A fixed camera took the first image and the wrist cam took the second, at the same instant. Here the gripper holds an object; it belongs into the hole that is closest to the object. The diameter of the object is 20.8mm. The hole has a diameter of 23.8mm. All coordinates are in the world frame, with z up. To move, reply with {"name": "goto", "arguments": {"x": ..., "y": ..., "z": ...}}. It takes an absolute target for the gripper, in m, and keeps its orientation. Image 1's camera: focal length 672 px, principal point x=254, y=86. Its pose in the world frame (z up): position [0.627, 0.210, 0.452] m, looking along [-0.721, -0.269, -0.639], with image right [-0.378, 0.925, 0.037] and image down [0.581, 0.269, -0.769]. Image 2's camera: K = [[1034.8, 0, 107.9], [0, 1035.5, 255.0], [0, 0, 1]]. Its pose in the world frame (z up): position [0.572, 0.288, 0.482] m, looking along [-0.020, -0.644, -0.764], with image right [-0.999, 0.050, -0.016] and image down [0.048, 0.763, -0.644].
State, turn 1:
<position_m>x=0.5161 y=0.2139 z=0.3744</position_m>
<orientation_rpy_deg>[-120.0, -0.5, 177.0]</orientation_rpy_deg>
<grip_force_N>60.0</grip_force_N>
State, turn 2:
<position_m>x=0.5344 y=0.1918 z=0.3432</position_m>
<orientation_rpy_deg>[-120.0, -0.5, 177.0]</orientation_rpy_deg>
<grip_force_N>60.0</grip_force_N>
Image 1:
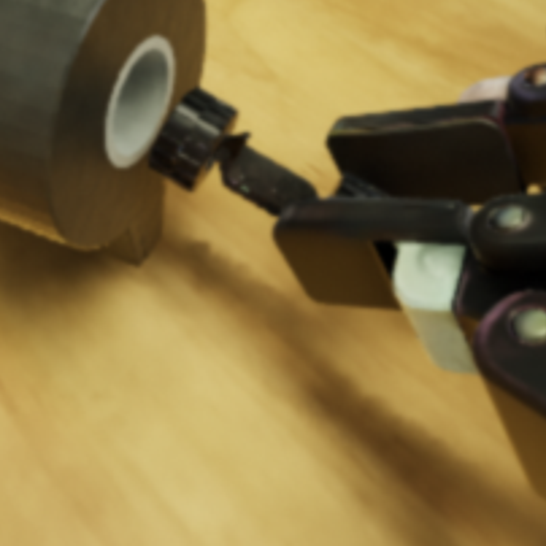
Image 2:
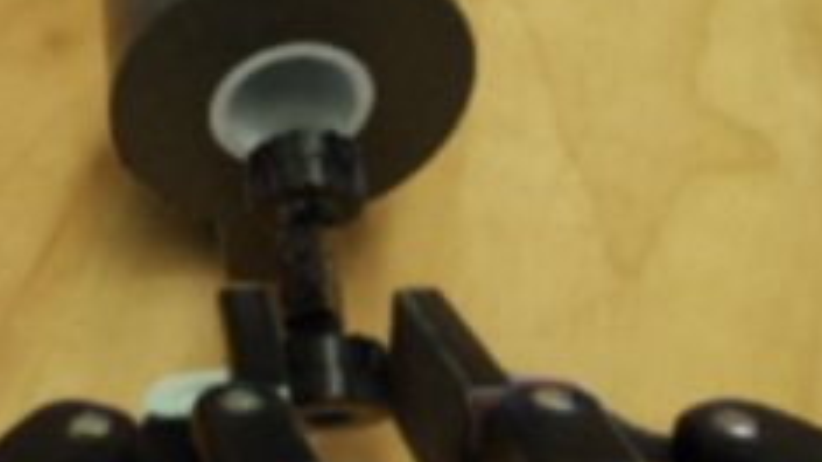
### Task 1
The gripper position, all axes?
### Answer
x=0.5344 y=0.1918 z=0.3432
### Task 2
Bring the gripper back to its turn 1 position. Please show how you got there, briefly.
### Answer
Now at x=0.5344 y=0.1918 z=0.3432
Move by x=-0.0183 y=0.0221 z=0.0312
x: 0.5344 - 0.0183 = 0.5161
y: 0.1918 + 0.0221 = 0.2139
z: 0.3432 + 0.0312 = 0.3744
=> {"name": "goto", "arguments": {"x": 0.5161, "y": 0.2139, "z": 0.3744}}
